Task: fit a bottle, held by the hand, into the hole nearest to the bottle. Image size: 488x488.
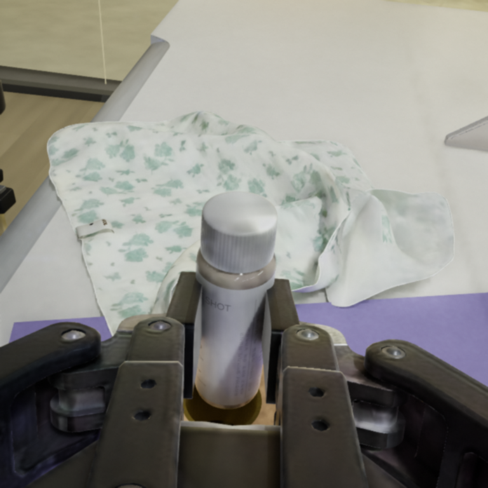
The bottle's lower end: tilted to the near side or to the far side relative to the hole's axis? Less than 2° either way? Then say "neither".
neither

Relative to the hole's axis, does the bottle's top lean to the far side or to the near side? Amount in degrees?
Near side, 1°

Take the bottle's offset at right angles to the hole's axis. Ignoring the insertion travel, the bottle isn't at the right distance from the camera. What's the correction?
Bring it closer to the camera.

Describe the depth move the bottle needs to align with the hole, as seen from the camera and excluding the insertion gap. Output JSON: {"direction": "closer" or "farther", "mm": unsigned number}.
{"direction": "closer", "mm": 3.0}

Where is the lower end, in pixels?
(227, 383)

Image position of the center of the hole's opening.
(221, 398)

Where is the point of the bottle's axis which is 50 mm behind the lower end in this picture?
(234, 284)

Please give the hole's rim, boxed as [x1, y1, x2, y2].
[185, 369, 257, 431]

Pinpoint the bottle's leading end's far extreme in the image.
(229, 358)

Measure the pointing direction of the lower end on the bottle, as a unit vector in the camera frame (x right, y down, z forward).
[-0.07, 0.78, 0.63]

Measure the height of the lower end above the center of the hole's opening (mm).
5.2 mm

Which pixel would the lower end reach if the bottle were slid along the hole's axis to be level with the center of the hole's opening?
(226, 392)

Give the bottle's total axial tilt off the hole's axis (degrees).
1°
